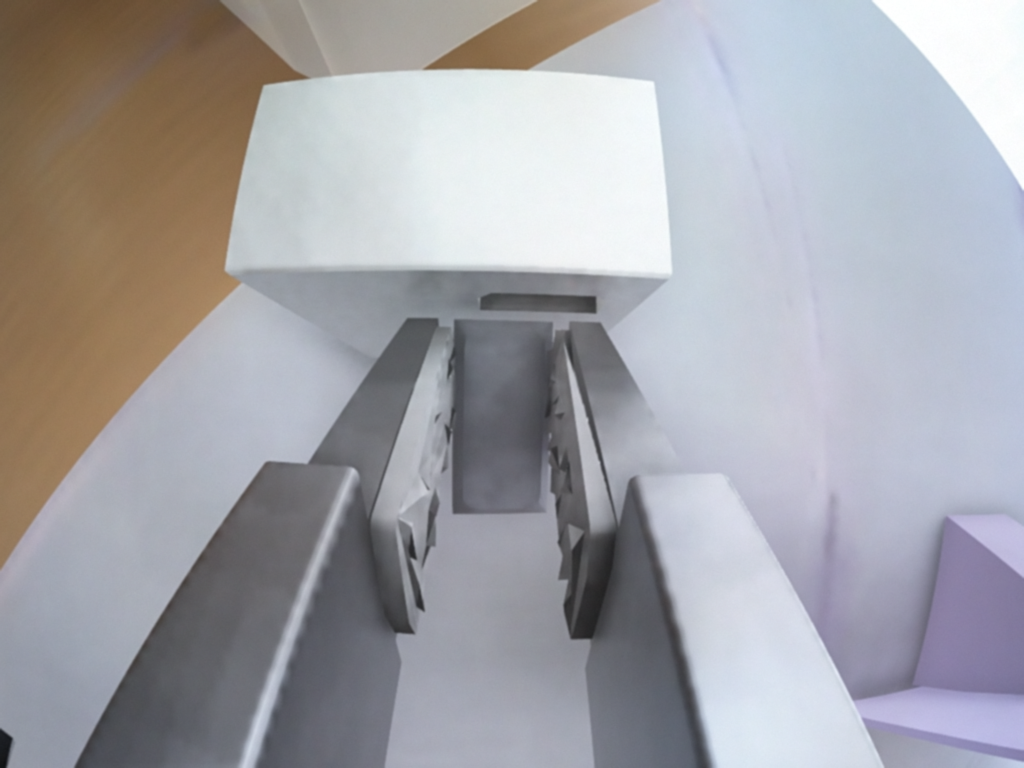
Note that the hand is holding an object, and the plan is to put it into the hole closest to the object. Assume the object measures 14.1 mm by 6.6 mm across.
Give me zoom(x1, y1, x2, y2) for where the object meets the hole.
zoom(350, 200, 700, 550)
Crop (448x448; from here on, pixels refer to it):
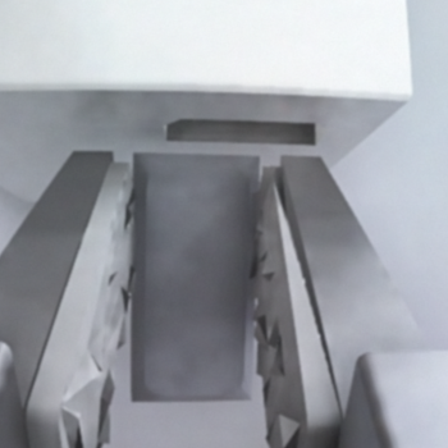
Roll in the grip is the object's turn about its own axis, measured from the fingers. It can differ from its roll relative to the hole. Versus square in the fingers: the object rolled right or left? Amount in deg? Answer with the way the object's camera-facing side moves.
right, 7°
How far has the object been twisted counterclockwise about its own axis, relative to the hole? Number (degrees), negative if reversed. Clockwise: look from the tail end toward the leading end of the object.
-6
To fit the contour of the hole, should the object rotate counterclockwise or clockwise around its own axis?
counterclockwise
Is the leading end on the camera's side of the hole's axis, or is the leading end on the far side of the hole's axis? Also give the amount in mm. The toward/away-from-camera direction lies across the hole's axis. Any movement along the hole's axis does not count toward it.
far side, 2.2 mm
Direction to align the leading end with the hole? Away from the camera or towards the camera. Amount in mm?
towards, 2.2 mm
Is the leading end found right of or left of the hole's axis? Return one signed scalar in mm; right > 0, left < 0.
-5.4
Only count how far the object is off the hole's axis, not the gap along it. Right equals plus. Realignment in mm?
5.4 mm
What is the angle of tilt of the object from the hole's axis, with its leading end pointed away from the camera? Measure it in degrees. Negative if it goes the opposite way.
-10
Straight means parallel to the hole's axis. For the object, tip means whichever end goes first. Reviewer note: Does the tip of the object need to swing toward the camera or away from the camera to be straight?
The tip needs to swing 10° away from the camera.
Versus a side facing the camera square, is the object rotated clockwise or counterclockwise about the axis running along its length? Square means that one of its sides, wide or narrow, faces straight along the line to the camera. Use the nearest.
clockwise
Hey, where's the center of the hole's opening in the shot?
[245, 132]
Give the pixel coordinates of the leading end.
[196, 154]
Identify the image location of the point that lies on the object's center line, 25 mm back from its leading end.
[191, 370]
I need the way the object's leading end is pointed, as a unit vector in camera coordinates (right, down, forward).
[0.02, -1.00, -0.08]
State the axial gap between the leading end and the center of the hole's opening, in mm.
2.1 mm
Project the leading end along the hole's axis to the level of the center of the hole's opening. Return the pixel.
[196, 136]
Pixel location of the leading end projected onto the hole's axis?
[245, 151]
